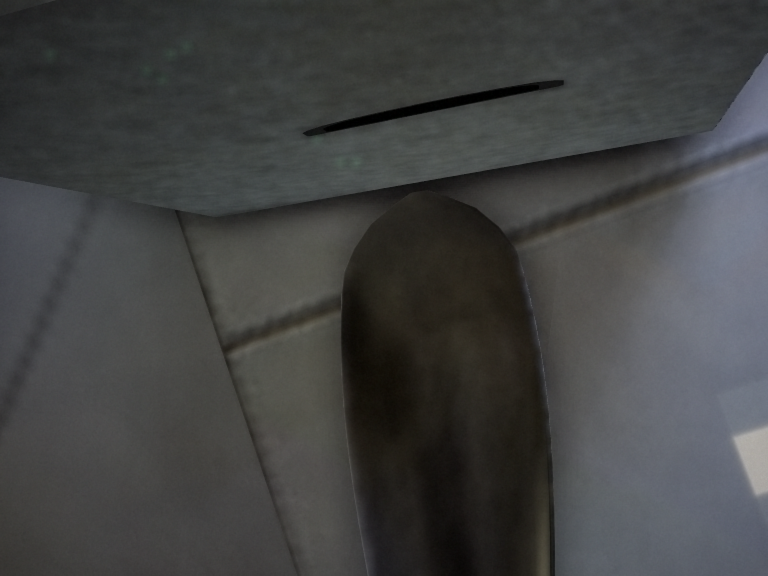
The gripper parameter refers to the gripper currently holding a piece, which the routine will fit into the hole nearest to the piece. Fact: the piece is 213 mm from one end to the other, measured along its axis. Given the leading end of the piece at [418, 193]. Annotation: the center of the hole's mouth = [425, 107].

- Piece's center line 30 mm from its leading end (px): [450, 480]
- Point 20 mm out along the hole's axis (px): [451, 310]
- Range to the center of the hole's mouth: 7.5 cm
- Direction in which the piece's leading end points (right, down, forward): [-0.10, -0.98, 0.17]
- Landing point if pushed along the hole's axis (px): [410, 127]
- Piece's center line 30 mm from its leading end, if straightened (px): [454, 474]
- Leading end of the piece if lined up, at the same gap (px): [434, 180]
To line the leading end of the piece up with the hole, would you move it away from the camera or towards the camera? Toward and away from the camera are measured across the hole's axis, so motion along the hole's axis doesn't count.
Towards
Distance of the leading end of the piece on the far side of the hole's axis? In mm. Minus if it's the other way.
6.9
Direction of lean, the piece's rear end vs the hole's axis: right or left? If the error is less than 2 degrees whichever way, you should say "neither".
neither
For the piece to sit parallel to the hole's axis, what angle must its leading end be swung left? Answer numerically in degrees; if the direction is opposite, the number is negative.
1
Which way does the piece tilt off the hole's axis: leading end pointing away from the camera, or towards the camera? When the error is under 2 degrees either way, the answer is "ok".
Away
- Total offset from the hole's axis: 7.1 mm
